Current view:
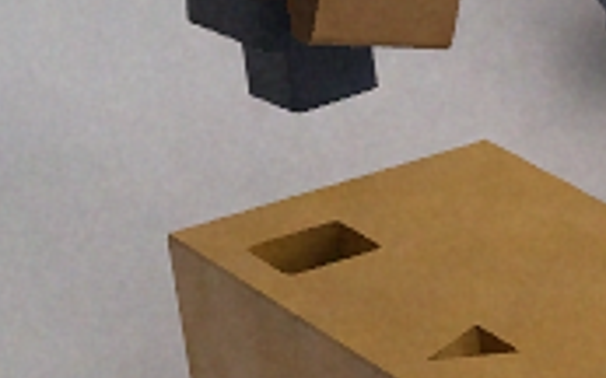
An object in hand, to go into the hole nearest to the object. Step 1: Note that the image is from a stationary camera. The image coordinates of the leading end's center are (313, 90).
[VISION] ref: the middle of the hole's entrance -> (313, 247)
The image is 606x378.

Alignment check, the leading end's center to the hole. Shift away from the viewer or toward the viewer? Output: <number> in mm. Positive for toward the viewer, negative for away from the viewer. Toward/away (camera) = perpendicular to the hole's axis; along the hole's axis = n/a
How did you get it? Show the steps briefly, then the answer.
Leading end at (313, 90), hole at (313, 247)
Gap along the axis ≈ 17.3 mm
Pushed straight in, it lands at (341, 274)
Its miss has a component of 30.4 px toward the viewer
Scale that way ≈ 4.0 px/mm
Offset = 30.4 / 4.0 = 7.6 mm
Answer: -7.6
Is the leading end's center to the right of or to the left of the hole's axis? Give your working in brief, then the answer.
Leading end at (313, 90), hole at (313, 247)
Gap along the axis ≈ 17.3 mm
Pushed straight in, it lands at (341, 274)
Its miss has a component of 24.0 px to the right
Scale that way ≈ 11.29 px/mm
Offset = 24.0 / 11.29 = 2.1 mm
Answer: Right
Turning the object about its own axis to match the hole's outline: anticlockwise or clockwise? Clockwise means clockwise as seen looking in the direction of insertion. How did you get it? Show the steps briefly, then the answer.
Across its leading end, its midline runs from (271, 104) to (354, 76)
Matched to the hole, that would run from (269, 102) to (357, 77)
So it's rolled about 6° anticlockwise
Answer: Clockwise
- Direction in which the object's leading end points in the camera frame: [0.10, 0.90, 0.42]
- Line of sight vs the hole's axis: 69°
